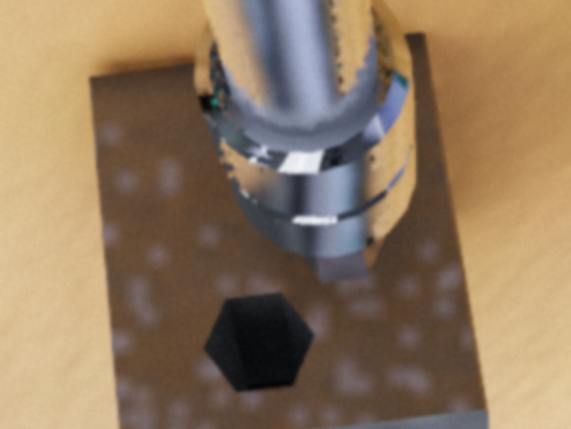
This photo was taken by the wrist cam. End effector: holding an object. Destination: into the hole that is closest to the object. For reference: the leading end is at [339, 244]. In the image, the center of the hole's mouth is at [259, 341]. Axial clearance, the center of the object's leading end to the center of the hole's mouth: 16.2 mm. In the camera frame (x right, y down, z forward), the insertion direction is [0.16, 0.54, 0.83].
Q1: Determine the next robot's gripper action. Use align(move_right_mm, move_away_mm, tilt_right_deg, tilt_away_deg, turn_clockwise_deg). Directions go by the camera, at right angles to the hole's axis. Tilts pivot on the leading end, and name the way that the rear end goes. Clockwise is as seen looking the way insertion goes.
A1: align(-7.7, 0.3, 1, 11, 0)
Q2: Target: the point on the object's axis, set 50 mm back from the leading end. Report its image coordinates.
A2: [297, 49]
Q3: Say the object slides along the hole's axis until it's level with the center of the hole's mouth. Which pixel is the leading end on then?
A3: [353, 328]
